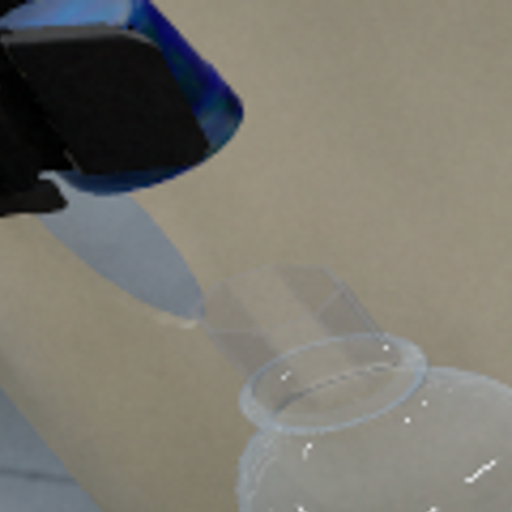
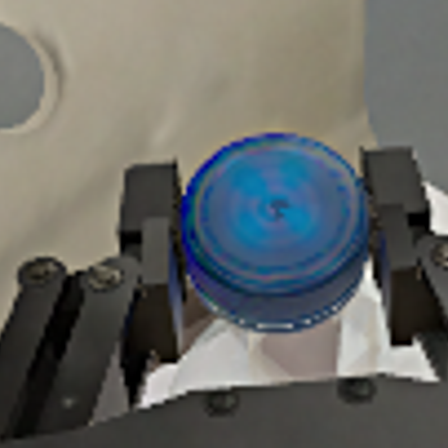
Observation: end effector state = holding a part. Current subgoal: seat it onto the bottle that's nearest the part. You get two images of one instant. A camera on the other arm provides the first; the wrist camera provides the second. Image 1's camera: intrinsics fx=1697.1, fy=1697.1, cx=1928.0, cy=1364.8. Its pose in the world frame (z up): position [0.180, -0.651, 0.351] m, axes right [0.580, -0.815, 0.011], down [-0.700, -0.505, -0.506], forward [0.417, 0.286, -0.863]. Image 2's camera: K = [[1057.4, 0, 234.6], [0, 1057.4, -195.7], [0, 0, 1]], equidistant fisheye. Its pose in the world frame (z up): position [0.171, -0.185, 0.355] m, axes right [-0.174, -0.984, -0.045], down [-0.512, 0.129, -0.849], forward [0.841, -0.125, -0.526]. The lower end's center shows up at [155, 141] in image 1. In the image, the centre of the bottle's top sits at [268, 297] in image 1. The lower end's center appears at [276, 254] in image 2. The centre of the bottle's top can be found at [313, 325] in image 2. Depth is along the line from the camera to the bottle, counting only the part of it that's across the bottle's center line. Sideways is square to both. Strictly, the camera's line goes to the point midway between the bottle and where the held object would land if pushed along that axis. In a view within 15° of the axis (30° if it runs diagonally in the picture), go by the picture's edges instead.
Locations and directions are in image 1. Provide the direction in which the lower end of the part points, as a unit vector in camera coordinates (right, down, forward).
[0.08, 0.43, 0.90]
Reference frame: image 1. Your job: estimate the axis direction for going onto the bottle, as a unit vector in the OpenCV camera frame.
[-0.01, 0.51, 0.86]
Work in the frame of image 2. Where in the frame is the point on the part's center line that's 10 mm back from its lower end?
[275, 227]
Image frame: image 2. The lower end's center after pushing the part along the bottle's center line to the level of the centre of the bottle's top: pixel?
[278, 319]
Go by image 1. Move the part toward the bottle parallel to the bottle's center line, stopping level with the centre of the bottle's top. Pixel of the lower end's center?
[265, 280]
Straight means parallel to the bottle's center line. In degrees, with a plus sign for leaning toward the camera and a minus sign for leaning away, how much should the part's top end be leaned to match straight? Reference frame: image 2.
-7°
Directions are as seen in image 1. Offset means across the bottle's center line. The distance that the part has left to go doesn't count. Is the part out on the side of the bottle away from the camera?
Yes
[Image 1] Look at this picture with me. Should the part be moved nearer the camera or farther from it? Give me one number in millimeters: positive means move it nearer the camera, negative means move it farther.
+7 mm
